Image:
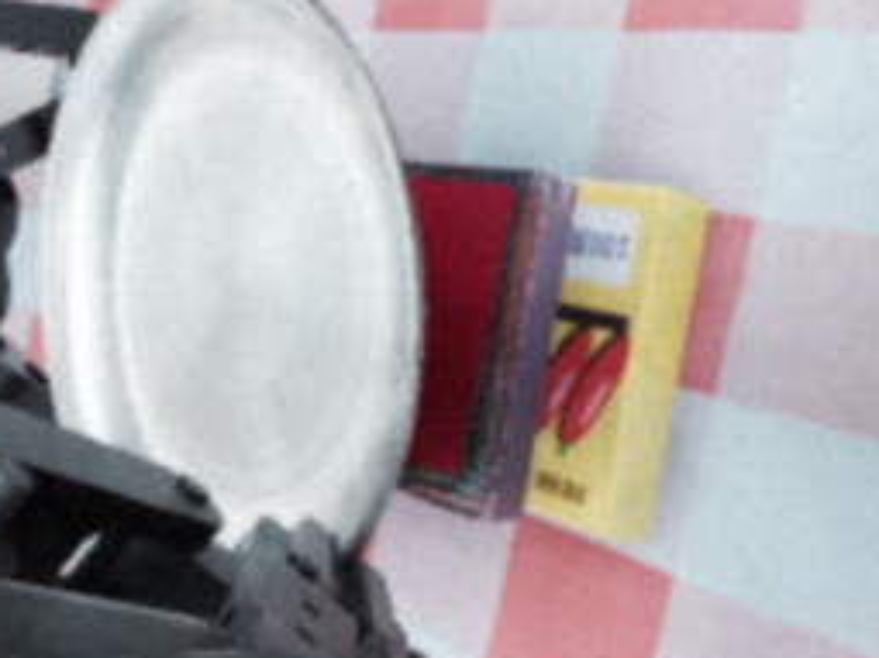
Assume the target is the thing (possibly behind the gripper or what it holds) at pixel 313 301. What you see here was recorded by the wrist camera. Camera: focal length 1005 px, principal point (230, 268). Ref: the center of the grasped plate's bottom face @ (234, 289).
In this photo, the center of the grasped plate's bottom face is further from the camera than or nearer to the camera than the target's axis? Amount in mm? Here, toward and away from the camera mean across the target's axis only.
Nearer, 19 mm
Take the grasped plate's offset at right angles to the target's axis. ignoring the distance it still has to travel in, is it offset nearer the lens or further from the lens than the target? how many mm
nearer the lens, 19 mm
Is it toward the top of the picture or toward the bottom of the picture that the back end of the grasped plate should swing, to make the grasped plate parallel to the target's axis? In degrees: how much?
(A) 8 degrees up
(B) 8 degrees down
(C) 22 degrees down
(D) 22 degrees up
A
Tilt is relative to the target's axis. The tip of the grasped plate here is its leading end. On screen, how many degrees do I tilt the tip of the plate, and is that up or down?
8°, down
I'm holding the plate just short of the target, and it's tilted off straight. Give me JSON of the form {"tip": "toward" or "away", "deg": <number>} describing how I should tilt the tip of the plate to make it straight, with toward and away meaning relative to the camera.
{"tip": "away", "deg": 7}
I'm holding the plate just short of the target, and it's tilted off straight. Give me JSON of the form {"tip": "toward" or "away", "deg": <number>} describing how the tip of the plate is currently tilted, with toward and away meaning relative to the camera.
{"tip": "toward", "deg": 7}
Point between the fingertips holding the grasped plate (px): (306, 599)
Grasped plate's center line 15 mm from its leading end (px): (176, 292)
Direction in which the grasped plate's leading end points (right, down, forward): [0.82, -0.03, 0.57]
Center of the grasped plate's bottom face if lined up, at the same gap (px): (179, 285)
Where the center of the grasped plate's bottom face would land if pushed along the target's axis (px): (370, 306)
